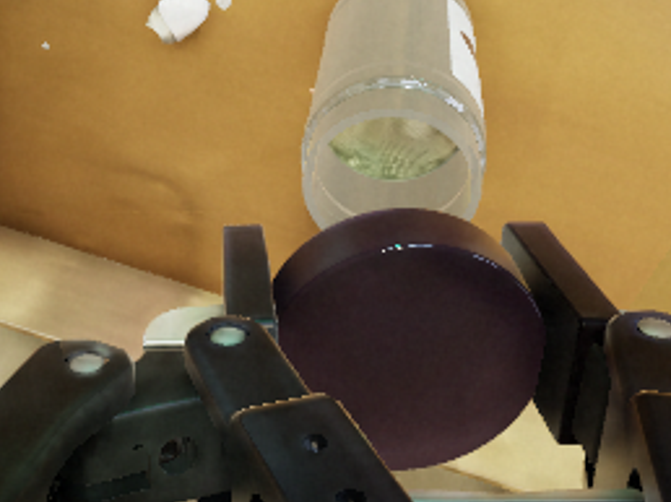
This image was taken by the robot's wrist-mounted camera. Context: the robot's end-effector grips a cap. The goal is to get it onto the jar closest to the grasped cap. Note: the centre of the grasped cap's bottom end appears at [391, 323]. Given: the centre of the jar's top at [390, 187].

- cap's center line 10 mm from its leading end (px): [402, 359]
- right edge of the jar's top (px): [482, 190]
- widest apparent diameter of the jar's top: 180 px
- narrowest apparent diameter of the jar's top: 148 px
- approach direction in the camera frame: [0.19, -0.55, 0.81]
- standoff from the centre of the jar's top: 54.1 mm
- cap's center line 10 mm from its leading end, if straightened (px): [390, 363]
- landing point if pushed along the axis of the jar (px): [398, 162]
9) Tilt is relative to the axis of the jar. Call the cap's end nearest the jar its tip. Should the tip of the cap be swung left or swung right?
It should be swung right.
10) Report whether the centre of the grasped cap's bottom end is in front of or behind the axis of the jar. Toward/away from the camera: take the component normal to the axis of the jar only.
in front
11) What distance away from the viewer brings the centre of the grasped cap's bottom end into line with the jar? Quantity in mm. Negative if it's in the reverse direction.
6.2
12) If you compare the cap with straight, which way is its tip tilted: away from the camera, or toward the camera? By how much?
Away from the camera, 5 degrees
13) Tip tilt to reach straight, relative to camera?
5° toward the camera.
